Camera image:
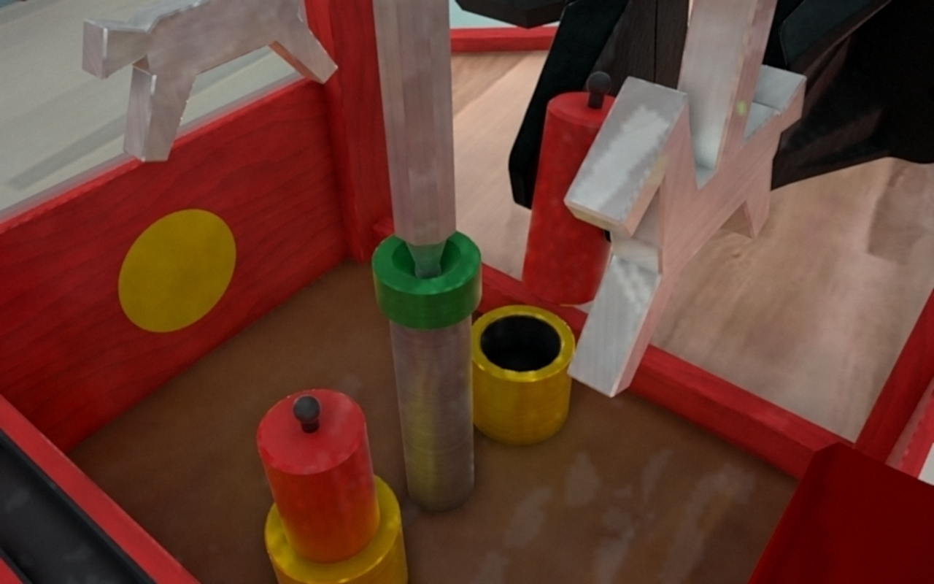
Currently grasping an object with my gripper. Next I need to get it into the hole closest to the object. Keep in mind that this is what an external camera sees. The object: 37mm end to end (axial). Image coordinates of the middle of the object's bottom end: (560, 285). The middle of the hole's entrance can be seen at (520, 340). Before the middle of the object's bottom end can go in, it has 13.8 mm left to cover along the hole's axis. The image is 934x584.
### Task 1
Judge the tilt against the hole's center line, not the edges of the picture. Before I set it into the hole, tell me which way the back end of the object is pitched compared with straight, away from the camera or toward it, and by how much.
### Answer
Away from the camera by 9°

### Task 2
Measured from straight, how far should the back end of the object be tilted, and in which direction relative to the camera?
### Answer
9°, toward the camera

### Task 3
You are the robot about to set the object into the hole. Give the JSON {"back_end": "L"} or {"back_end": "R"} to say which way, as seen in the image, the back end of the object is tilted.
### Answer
{"back_end": "R"}

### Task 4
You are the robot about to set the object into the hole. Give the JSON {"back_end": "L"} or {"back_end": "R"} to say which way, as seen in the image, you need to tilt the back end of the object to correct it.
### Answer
{"back_end": "L"}

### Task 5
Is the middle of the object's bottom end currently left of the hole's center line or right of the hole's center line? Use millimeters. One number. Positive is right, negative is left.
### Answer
+6
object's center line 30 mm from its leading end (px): (592, 119)
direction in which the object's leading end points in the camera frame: [-0.09, 0.83, 0.55]
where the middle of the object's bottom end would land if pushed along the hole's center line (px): (556, 342)
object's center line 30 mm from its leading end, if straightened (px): (574, 130)
